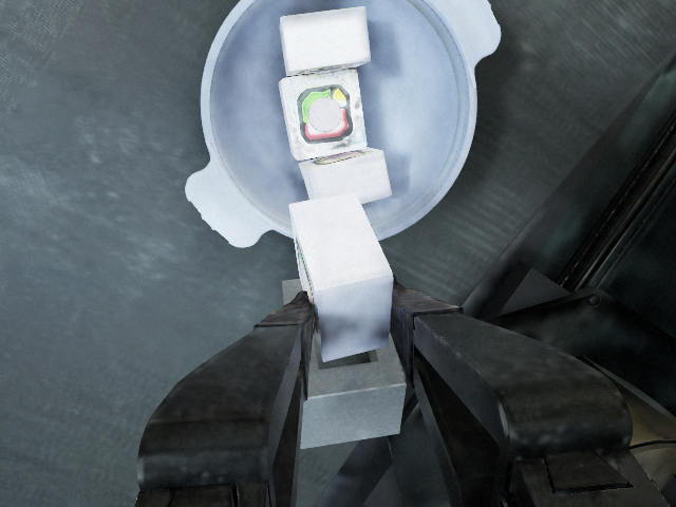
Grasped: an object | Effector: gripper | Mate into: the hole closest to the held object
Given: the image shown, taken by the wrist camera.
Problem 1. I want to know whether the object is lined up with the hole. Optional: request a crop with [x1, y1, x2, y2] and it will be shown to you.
[180, 137, 550, 507]
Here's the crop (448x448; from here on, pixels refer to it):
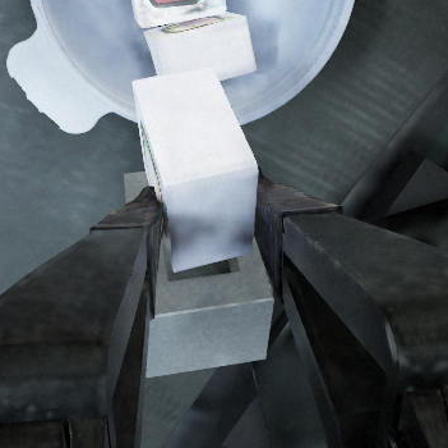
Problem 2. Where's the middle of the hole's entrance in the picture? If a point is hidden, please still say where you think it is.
(194, 227)
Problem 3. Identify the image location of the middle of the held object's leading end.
(194, 209)
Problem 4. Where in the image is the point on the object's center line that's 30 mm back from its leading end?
(191, 138)
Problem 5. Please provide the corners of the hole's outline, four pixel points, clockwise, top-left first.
(153, 188), (218, 180), (241, 271), (166, 281)
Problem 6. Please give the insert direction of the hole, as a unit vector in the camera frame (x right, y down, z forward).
[0.02, 0.72, 0.69]
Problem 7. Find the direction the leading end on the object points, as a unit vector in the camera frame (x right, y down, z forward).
[0.04, 0.68, 0.73]
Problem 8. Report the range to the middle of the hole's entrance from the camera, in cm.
20.5 cm
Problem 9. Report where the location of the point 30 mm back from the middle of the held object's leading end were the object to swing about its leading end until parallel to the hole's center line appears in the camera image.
(192, 133)
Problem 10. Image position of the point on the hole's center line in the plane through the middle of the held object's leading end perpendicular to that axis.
(192, 162)
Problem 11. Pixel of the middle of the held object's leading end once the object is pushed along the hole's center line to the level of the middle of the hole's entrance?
(196, 272)
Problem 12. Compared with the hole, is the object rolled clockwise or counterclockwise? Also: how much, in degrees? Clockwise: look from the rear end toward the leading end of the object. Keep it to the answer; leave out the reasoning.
Counterclockwise, 6°
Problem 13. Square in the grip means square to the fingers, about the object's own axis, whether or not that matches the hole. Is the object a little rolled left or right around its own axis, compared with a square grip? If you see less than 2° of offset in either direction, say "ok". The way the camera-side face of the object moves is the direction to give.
Right
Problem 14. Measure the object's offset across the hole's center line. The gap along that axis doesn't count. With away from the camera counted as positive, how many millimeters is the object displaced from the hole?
-18.9 mm
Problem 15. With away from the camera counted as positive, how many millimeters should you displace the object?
18.9 mm
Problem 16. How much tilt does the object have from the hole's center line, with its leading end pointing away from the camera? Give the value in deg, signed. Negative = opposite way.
3
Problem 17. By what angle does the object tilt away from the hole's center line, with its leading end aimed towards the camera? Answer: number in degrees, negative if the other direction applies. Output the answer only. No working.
-3
